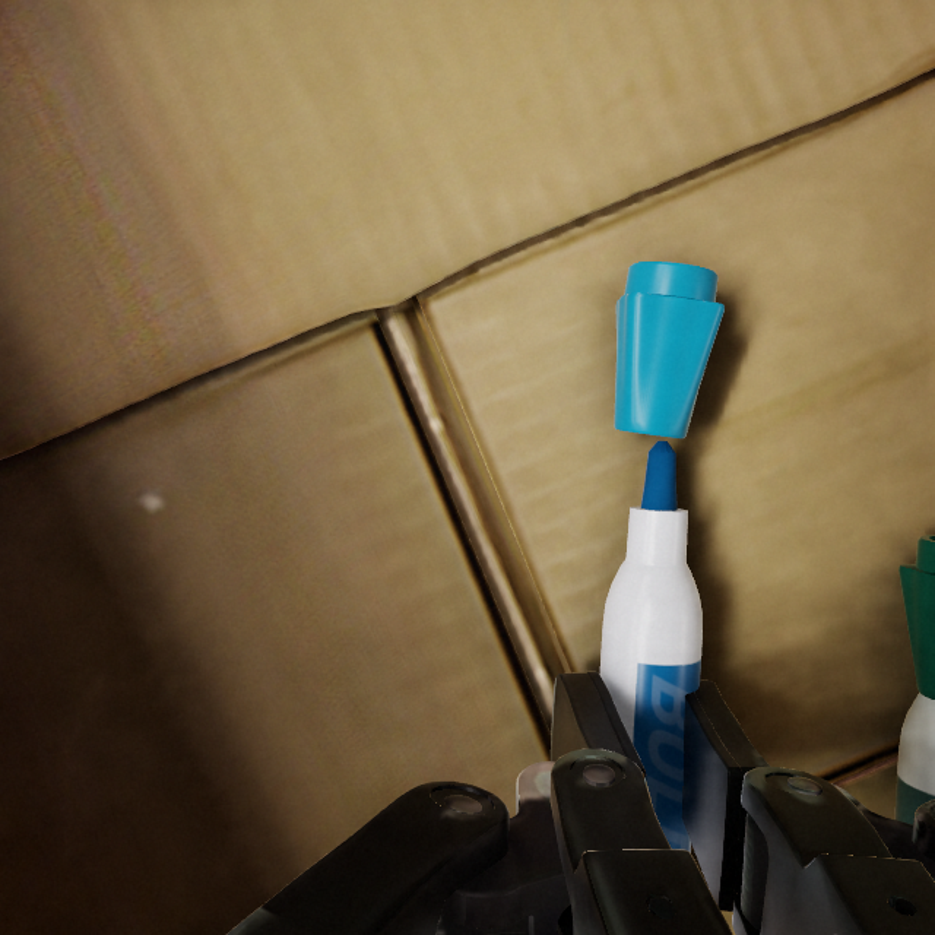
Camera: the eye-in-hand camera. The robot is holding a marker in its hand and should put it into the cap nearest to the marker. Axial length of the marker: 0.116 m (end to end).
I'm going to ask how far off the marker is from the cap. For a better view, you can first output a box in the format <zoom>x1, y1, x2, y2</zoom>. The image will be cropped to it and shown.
<zoom>520, 380, 780, 640</zoom>
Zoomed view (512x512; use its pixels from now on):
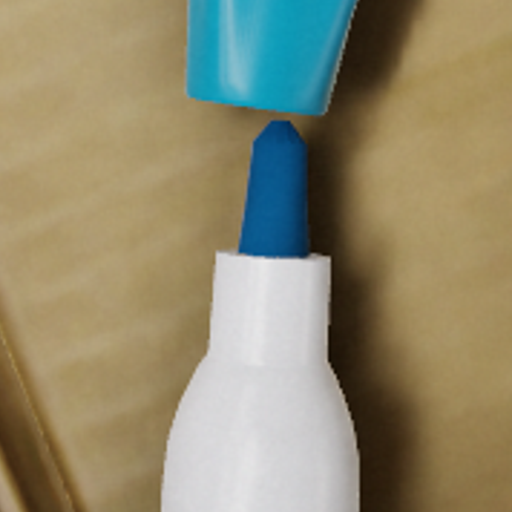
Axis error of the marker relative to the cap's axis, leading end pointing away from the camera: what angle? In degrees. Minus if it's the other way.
1
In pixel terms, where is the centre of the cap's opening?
(255, 106)
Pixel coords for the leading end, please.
(280, 120)
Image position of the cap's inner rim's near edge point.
(254, 107)
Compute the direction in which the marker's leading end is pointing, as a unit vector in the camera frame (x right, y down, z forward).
[0.05, -1.00, -0.05]
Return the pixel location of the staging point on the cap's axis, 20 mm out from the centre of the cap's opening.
(222, 328)
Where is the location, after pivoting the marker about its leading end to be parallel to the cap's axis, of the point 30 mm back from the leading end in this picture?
(232, 449)
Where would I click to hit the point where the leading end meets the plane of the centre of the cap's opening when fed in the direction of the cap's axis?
(282, 110)
